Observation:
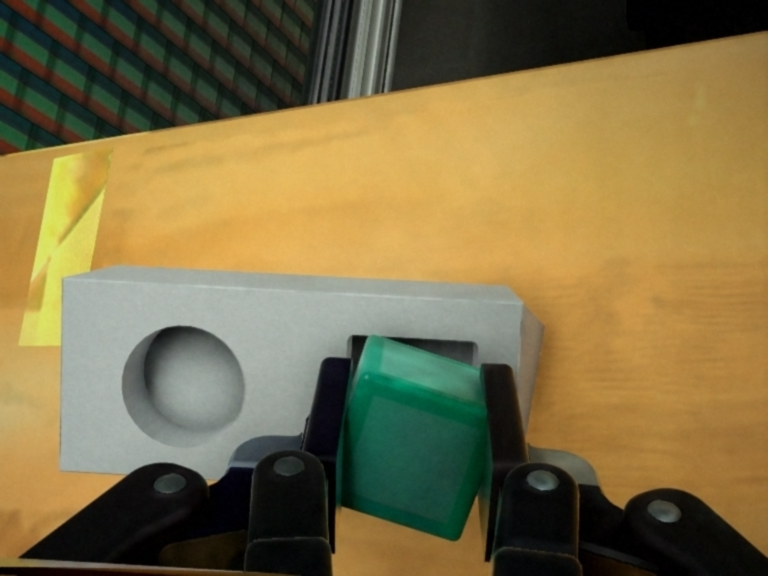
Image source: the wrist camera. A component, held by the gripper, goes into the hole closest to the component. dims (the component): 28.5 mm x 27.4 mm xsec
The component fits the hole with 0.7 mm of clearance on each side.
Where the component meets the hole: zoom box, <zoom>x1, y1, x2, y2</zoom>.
<zoom>270, 240, 550, 520</zoom>
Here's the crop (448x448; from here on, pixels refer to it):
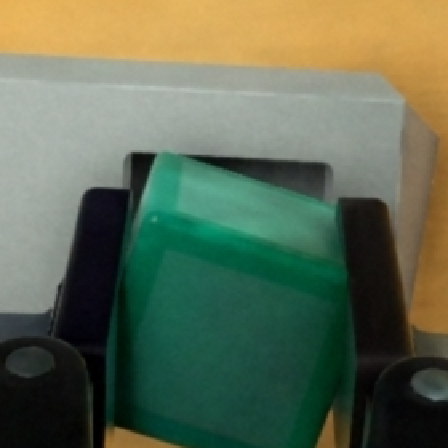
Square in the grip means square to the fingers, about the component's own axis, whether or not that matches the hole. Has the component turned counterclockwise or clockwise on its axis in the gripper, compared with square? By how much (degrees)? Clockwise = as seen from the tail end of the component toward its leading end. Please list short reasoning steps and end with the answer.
Across its leading end, its midline runs from (128, 237) to (324, 301)
Square in the fingers, that would run from (123, 263) to (330, 275)
So it's rolled about 15° clockwise
So: Clockwise, 15°
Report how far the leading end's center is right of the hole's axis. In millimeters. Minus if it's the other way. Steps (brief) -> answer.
Leading end at (226, 269), hole at (223, 256)
Gap along the axis ≈ 8.4 mm
Pushed straight in, it lands at (227, 255)
Its miss has a component of 3.7 px right
Scale that way ≈ 6.98 px/mm
Offset = 3.7 / 6.98 = 0.5 mm
So: 0.5
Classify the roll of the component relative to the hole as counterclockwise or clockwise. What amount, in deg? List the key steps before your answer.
Across its leading end, its midline runs from (128, 237) to (324, 301)
Matched to the hole, that would run from (123, 263) to (330, 275)
So it's rolled about 15° clockwise
So: Clockwise, 15°
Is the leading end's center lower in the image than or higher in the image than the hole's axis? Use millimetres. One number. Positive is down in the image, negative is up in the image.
-0.1
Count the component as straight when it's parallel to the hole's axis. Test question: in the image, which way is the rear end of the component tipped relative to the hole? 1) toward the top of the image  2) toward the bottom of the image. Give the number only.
2
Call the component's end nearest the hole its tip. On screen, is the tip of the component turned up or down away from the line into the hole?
up
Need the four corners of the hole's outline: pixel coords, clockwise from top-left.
(123, 151), (334, 162), (322, 360), (114, 348)
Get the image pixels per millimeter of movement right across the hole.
7.0
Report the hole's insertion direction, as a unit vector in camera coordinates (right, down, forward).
[0.04, -0.10, 0.99]
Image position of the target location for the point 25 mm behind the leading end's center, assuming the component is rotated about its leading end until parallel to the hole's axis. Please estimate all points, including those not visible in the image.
(224, 317)
